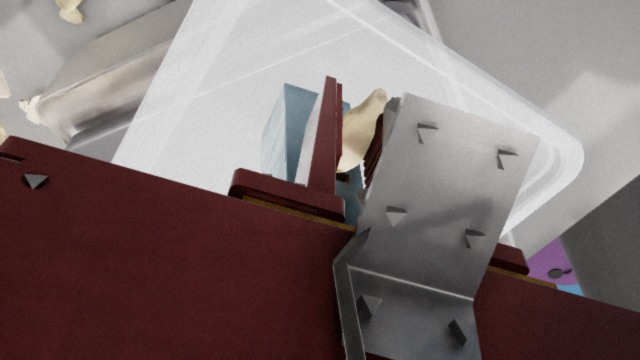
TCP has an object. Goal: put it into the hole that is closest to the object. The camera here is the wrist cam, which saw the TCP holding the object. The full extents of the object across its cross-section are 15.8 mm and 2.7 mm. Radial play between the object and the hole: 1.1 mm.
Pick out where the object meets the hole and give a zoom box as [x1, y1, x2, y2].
[250, 60, 410, 220]
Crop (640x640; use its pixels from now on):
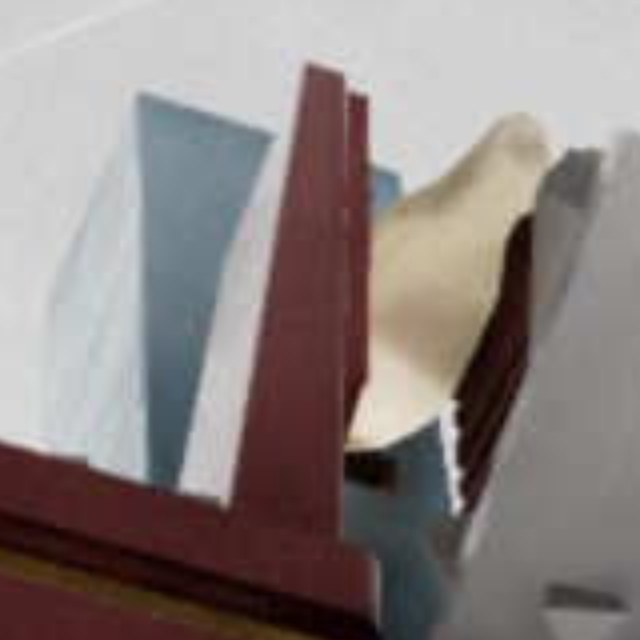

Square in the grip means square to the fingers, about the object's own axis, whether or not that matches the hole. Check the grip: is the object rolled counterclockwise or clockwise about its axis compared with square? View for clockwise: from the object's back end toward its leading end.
Counterclockwise

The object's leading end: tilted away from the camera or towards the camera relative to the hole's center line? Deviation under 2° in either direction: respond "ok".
Towards

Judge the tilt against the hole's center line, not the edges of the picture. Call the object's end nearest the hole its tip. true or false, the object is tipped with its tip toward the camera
true

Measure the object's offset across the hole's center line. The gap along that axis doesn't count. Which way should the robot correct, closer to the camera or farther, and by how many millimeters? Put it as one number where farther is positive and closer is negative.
-1.6 mm

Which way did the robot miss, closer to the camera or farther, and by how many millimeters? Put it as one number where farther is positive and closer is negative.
+1.6 mm

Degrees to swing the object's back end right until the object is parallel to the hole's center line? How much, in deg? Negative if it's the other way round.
-1.3

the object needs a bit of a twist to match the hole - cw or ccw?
cw

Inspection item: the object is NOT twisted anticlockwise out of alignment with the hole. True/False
False

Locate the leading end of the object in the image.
(336, 439)

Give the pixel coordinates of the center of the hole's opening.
(307, 451)

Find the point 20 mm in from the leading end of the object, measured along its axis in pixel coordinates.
(443, 264)

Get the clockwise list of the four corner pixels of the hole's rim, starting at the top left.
(213, 408), (395, 458), (400, 494), (215, 445)

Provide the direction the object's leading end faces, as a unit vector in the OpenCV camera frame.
[-0.45, 0.74, 0.50]

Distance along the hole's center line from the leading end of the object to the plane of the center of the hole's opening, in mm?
1.6 mm

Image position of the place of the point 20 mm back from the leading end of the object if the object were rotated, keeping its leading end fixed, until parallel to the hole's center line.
(431, 275)

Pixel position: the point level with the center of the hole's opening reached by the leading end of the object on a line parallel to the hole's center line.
(329, 452)
